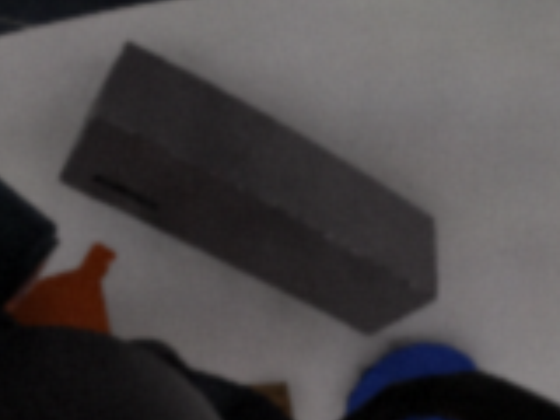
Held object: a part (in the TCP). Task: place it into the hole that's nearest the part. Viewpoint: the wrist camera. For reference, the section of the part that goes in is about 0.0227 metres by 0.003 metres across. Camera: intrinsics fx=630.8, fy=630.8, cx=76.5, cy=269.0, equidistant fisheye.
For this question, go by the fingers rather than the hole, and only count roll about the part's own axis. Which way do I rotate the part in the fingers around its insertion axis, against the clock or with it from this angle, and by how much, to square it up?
With the clock, 12°

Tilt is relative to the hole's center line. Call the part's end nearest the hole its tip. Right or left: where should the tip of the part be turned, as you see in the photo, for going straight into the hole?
left

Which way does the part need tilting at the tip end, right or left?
Left
